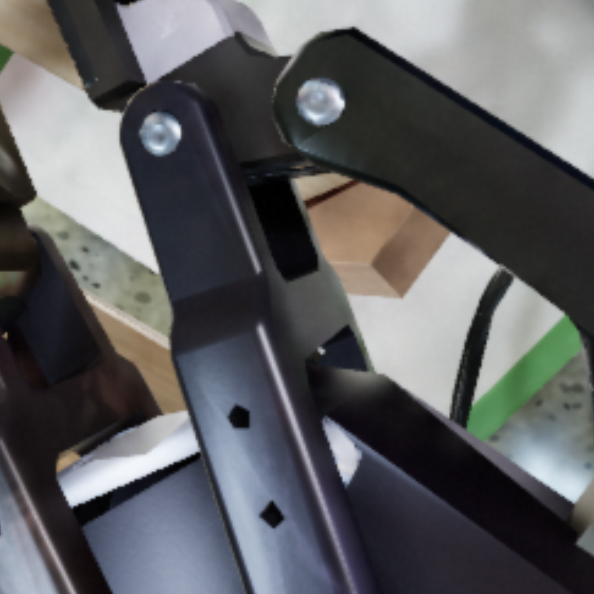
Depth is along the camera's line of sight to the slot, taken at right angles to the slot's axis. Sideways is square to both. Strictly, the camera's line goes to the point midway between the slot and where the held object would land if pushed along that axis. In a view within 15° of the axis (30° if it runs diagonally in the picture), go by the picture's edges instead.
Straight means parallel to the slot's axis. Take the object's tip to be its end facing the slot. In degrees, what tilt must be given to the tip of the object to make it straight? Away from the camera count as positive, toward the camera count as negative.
-12°

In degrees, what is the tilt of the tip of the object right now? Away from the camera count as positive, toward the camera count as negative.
+12°

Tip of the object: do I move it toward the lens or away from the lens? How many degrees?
Toward the lens, 12°

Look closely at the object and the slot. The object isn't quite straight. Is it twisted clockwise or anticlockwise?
clockwise

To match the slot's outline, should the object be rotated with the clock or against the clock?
against

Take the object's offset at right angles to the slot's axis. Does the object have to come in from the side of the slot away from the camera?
No
